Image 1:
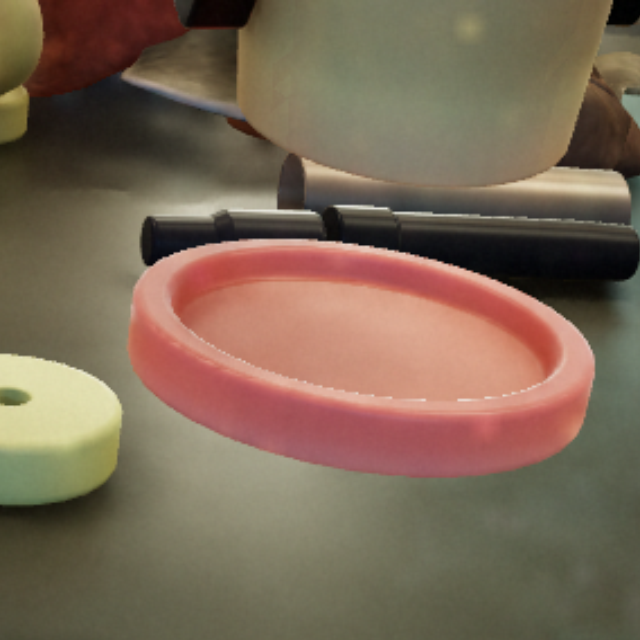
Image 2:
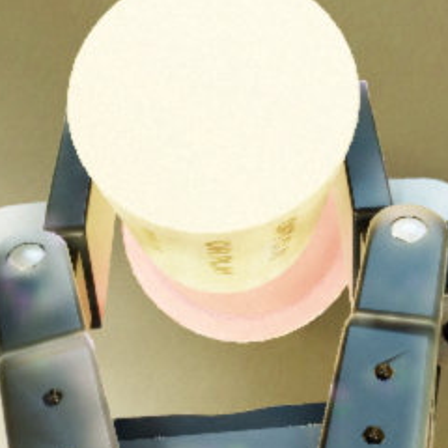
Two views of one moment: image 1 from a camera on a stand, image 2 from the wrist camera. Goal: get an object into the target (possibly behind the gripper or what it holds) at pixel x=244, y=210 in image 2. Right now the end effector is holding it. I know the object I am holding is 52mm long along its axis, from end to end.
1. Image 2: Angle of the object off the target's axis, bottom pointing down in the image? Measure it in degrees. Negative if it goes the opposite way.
7
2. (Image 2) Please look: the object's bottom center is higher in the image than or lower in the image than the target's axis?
Lower
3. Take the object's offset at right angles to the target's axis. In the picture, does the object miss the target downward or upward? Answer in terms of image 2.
It misses downward in the picture.
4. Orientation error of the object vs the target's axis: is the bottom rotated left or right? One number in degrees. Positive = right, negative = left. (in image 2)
-4
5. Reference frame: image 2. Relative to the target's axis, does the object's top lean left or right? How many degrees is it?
Right, 4°
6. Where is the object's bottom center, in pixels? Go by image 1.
(403, 118)
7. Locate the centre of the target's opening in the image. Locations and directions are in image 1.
(366, 316)
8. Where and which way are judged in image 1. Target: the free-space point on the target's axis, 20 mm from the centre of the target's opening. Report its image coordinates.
(394, 149)
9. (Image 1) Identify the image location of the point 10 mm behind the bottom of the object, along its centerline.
(416, 32)
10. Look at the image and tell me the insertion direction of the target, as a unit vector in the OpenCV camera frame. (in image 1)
[-0.16, 0.90, 0.41]
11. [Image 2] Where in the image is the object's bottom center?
(226, 199)
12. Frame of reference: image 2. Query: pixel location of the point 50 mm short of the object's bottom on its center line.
(215, 96)
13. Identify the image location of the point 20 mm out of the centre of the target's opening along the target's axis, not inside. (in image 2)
(234, 191)
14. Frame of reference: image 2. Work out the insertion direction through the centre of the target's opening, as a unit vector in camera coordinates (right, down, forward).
[0.03, 0.40, 0.92]
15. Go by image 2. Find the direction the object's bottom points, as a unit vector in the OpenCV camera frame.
[-0.04, 0.51, 0.86]
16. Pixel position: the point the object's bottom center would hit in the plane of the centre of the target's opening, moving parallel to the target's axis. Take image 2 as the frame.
(237, 221)
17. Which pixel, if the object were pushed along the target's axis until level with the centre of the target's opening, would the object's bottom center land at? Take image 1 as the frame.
(370, 309)
